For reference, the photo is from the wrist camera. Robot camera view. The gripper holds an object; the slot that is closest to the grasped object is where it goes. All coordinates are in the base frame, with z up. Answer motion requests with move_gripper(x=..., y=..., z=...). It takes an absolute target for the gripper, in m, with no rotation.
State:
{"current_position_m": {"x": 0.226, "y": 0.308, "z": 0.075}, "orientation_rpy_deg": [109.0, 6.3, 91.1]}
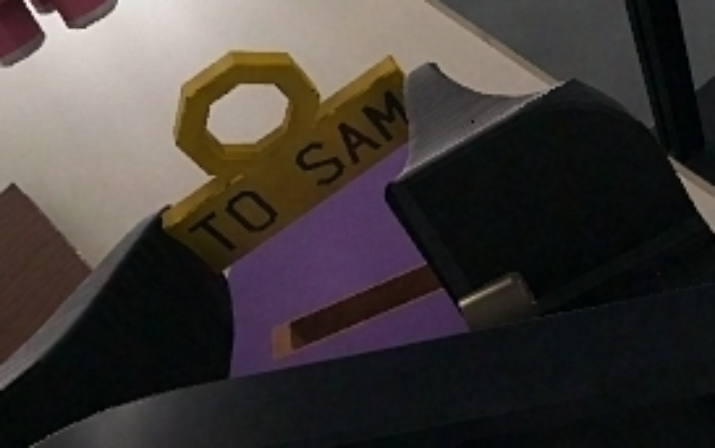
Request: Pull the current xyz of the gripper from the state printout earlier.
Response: {"x": 0.226, "y": 0.308, "z": 0.075}
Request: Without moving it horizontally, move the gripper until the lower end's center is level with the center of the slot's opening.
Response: move_gripper(x=0.226, y=0.308, z=0.047)
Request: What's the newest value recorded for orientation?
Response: [109.0, 6.3, 91.1]
